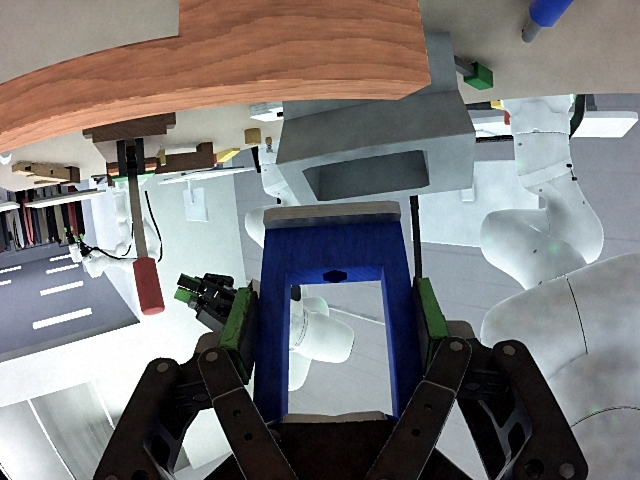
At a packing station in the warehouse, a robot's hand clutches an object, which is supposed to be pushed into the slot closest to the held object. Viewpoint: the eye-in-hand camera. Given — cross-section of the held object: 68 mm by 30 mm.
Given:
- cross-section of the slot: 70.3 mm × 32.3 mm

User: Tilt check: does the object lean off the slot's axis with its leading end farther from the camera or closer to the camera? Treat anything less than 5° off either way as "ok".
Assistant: ok

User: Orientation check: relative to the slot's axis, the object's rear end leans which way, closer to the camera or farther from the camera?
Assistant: closer

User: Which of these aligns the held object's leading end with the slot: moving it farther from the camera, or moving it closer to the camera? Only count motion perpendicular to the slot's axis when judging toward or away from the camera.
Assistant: closer

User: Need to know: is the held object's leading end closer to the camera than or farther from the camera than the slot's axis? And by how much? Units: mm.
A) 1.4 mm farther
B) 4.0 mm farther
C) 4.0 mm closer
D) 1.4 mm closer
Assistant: A
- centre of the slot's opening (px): [368, 177]
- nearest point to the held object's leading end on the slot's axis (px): [370, 220]

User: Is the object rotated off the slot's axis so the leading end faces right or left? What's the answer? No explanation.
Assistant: left

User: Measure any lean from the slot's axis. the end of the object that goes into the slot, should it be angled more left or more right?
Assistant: right
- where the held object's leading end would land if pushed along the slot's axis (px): [334, 179]
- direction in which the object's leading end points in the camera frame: [-0.01, -0.83, 0.56]
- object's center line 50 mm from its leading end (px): [336, 310]

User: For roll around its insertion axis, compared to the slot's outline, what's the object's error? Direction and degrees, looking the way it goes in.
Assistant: Clockwise 13°

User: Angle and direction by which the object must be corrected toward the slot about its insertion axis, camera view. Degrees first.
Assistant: 13° counterclockwise
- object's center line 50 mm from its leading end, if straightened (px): [329, 312]
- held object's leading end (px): [332, 221]
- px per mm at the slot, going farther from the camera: 1.1
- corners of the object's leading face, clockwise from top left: [263, 208], [399, 199], [393, 234], [274, 240]
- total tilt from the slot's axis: 5°
